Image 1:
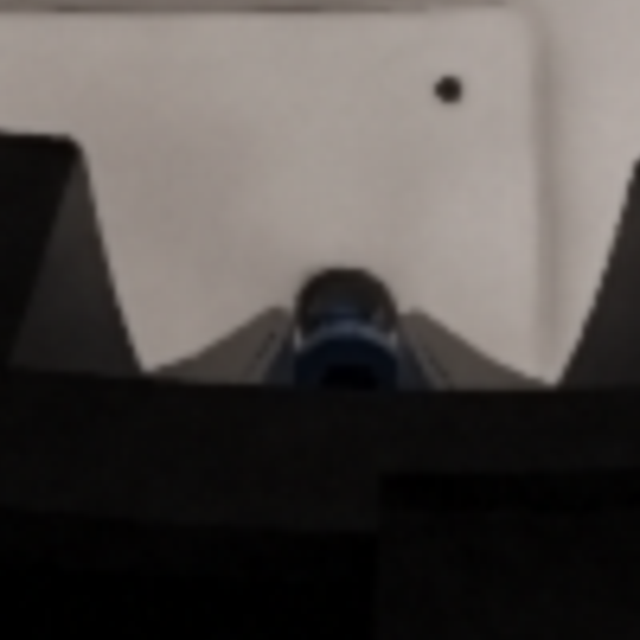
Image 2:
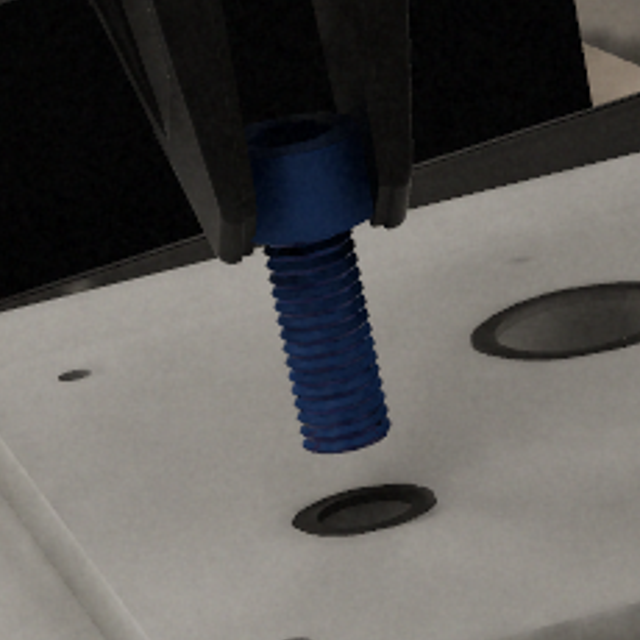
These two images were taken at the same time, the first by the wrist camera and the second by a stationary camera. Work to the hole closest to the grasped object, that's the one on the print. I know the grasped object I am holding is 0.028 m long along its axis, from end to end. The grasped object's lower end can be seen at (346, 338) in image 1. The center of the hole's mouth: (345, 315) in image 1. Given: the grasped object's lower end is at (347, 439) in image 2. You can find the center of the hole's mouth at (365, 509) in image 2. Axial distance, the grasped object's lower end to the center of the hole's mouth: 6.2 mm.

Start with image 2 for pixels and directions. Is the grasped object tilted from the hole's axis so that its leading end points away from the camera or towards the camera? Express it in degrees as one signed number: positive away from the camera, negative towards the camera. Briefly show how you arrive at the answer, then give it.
Leading end at (347, 439)
20 mm back along its center line: (311, 226)
If it were straight, that would be at (307, 225)
The difference has a component of 1.1 px towards the camera
At about 3.16 px/mm, that's 1.1 / 3.16 = 0.3 mm
Its back end leans asin(0.3 / 20) = 1° that way, so its leading end points away from the camera
Final answer: 1
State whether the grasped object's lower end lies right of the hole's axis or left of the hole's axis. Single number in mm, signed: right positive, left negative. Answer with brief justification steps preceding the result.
Leading end at (347, 439), hole at (365, 509)
Gap along the axis ≈ 6.2 mm
Pushed straight in, it lands at (359, 504)
Its miss has a component of 4.4 px left
Scale that way ≈ 11.21 px/mm
Offset = 4.4 / 11.21 = 0.4 mm
Final answer: -0.4
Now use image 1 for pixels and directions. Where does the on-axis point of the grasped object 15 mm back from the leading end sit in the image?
(345, 363)
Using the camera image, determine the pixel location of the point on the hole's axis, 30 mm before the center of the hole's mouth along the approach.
(346, 368)
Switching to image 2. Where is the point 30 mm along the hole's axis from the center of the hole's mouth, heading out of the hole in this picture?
(304, 189)
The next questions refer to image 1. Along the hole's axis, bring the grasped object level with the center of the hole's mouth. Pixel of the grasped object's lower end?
(346, 328)
